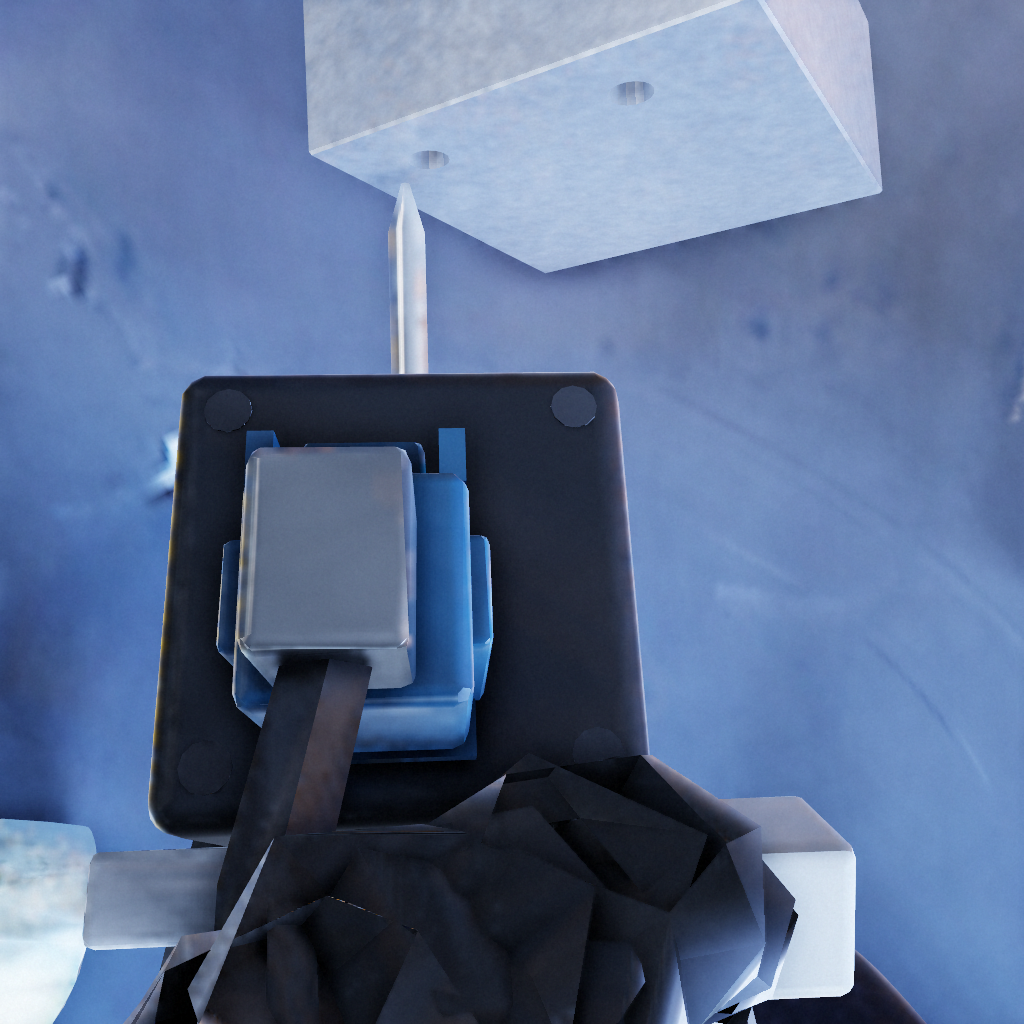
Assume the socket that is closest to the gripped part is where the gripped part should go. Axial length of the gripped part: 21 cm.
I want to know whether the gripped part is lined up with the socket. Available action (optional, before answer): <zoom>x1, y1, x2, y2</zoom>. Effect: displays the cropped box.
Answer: <zoom>280, 80, 520, 320</zoom>
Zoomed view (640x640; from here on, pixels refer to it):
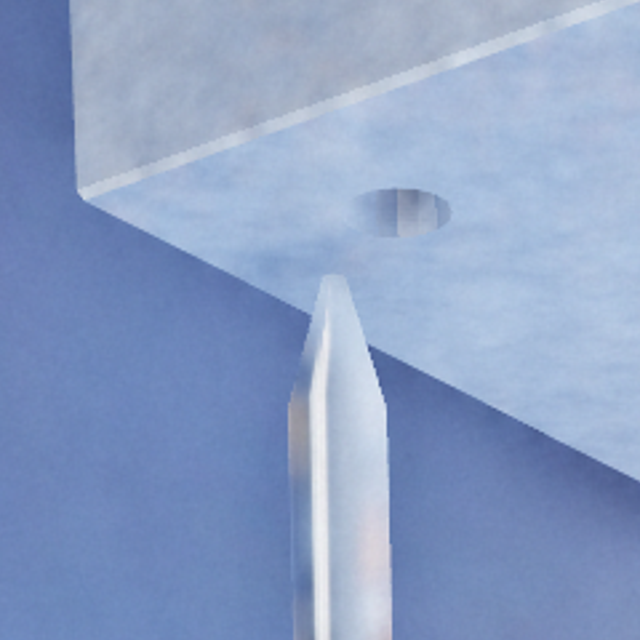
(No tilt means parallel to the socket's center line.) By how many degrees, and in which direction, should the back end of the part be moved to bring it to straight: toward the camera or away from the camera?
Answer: 2°, toward the camera
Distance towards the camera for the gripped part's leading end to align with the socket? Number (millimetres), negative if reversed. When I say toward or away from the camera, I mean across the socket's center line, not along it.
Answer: 3.2
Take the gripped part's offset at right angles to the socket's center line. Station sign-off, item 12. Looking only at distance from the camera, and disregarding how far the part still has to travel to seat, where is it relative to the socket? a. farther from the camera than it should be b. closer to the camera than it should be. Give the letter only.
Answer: a
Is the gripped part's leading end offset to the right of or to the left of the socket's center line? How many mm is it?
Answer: Left, 4.0 mm
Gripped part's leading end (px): (333, 278)
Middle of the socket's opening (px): (396, 213)
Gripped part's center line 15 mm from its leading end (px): (338, 520)
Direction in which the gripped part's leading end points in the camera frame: [-0.02, -1.00, 0.04]
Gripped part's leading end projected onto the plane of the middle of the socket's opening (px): (332, 237)
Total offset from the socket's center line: 5.1 mm
